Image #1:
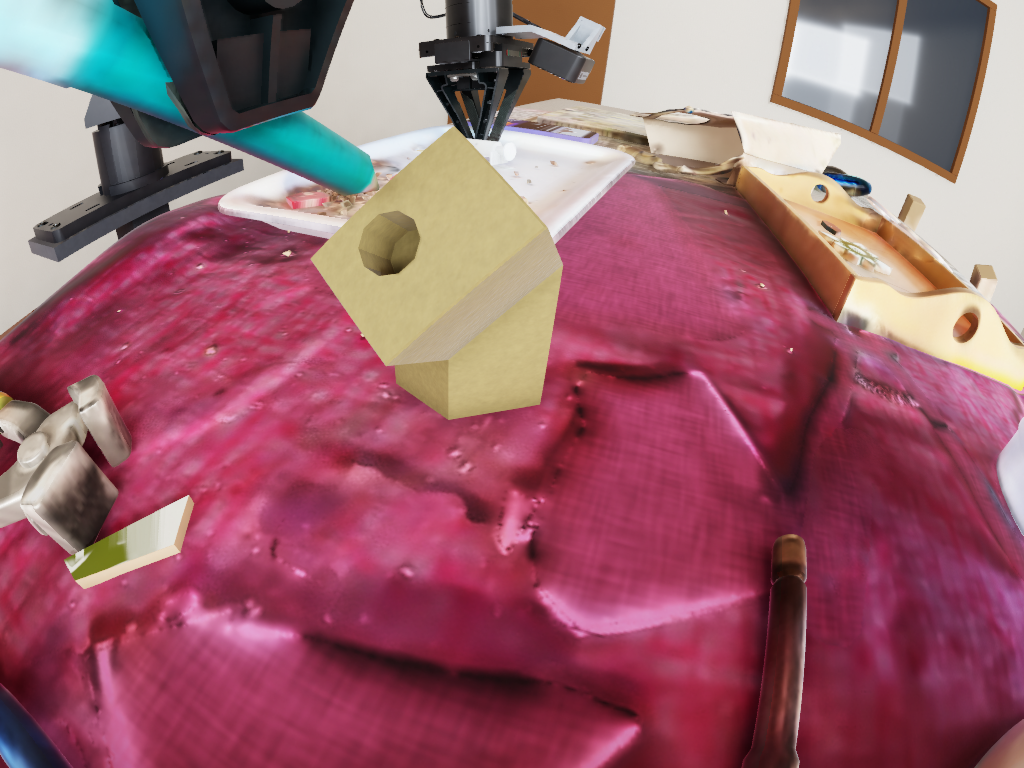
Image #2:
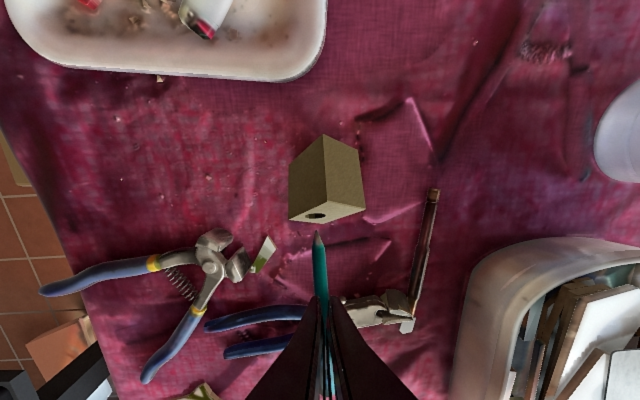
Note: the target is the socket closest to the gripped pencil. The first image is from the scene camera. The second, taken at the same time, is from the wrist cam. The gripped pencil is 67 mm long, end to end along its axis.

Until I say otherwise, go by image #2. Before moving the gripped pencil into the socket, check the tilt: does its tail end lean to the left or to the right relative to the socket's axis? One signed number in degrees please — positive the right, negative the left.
1
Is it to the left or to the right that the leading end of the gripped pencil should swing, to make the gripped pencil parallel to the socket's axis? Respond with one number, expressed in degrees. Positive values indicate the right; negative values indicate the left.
1
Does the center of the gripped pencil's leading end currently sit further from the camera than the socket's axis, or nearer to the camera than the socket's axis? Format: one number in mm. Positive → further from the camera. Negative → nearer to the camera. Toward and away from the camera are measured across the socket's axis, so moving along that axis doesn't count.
-8
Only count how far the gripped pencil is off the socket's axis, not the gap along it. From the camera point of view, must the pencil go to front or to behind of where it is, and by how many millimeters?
To behind, 8 mm
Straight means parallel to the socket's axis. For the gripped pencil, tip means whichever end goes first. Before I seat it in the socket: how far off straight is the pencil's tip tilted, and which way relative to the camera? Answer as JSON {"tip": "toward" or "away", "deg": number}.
{"tip": "toward", "deg": 3}
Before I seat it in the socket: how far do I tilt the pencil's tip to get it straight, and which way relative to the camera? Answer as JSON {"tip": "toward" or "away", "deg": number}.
{"tip": "away", "deg": 3}
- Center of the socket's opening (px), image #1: (388, 243)
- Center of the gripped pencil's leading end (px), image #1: (377, 188)
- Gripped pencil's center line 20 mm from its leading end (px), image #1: (310, 151)
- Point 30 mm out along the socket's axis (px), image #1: (289, 198)
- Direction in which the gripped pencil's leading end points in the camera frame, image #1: [0.17, -0.14, 0.98]
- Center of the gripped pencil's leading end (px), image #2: (316, 230)
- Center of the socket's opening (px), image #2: (315, 216)
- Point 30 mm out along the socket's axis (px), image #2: (317, 271)
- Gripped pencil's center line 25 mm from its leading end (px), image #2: (319, 282)
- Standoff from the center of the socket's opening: 10 mm
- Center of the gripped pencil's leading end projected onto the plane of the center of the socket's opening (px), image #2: (315, 212)
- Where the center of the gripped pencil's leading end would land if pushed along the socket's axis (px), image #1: (400, 203)
